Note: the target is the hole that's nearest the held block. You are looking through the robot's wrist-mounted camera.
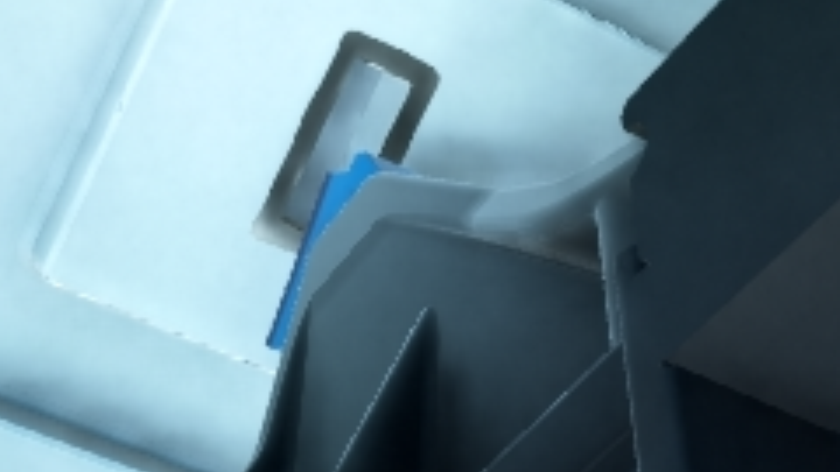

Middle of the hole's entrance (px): (347, 152)
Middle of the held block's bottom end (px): (323, 269)
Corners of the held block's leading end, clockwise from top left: (326, 171), (381, 194), (320, 366), (264, 345)
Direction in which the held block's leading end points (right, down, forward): [-0.38, -0.04, 0.92]
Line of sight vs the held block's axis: 21°
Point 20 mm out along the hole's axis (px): (408, 186)
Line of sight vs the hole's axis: 20°
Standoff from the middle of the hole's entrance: 15.0 mm
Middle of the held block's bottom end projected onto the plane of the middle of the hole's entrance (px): (283, 238)

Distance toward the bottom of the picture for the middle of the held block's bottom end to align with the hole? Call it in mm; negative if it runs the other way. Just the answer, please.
-8.9

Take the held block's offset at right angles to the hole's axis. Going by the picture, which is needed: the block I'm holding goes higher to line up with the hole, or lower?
higher

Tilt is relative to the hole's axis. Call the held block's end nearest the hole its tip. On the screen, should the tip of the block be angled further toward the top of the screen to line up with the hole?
Yes

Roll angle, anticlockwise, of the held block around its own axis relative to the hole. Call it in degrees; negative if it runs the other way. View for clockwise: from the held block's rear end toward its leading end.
+2

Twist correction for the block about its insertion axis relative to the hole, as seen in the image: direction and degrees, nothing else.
clockwise 2°
